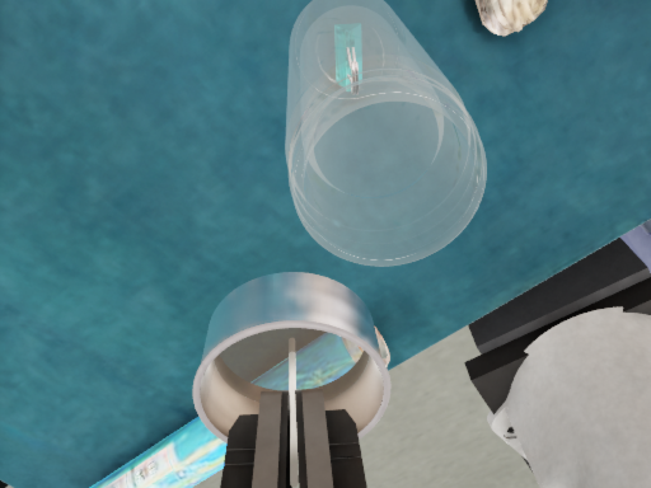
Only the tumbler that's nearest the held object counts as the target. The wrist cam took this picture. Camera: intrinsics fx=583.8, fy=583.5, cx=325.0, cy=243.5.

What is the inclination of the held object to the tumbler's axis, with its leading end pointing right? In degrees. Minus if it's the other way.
-1

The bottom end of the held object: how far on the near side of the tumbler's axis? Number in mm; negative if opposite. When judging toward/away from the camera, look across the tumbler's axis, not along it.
-26

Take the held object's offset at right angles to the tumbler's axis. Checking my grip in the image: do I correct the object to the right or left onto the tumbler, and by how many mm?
Right, 35 mm

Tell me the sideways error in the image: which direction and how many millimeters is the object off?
Left, 35 mm

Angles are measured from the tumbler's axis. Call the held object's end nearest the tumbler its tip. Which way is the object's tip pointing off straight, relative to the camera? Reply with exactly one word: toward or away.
toward

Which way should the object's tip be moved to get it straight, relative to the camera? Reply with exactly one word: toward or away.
away
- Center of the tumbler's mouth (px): (389, 186)
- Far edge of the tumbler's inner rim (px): (395, 258)
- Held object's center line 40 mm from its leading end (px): (293, 458)
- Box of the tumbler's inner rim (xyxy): [302, 101, 476, 259]
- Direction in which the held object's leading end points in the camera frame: [-0.06, -0.55, 0.83]
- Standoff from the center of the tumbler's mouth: 36 mm
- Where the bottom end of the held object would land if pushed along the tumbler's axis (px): (292, 268)
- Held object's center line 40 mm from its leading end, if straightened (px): (291, 454)
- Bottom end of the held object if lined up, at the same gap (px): (408, 246)
